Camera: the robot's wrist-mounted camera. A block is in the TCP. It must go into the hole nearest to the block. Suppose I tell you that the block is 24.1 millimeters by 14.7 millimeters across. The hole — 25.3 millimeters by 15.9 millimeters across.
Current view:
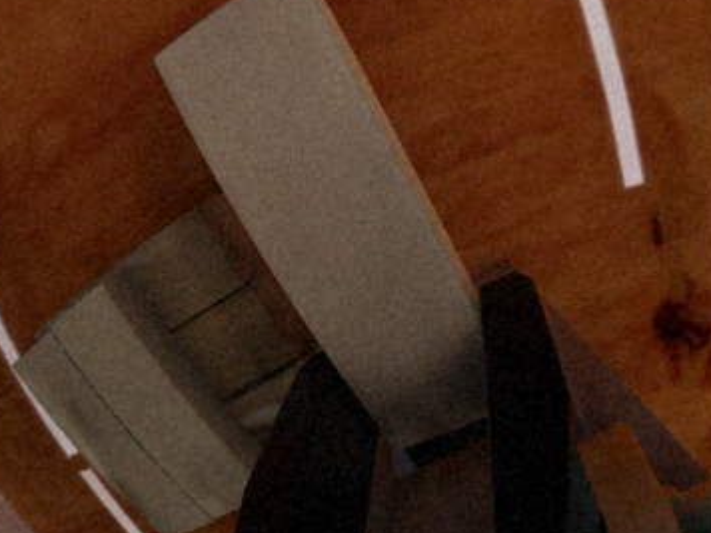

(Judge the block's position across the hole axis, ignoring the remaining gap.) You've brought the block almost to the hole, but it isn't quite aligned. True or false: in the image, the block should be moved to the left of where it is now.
True
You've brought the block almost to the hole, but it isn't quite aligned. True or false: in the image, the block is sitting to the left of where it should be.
False
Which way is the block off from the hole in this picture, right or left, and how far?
Right, 4 mm
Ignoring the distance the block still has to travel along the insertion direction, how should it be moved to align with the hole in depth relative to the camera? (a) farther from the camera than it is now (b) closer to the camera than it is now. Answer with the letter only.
a
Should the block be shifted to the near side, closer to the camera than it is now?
No
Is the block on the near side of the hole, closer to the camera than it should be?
Yes
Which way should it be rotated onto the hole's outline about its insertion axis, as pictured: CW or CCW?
CCW
